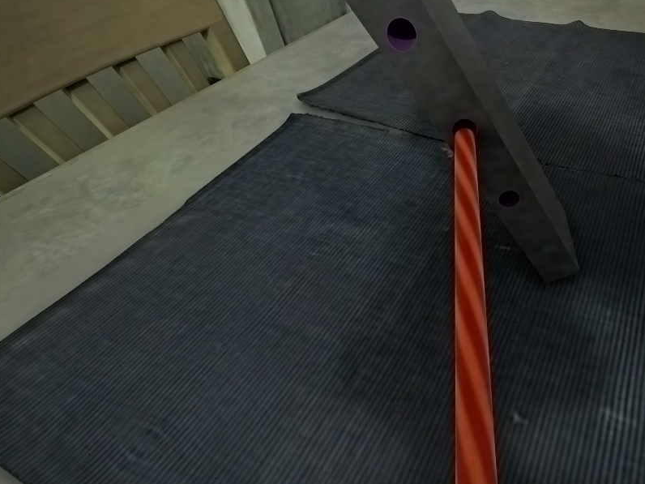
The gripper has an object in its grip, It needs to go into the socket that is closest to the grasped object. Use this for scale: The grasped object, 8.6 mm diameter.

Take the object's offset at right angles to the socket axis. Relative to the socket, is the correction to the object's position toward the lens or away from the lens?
Toward the lens

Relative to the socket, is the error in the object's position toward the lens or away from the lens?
Away from the lens
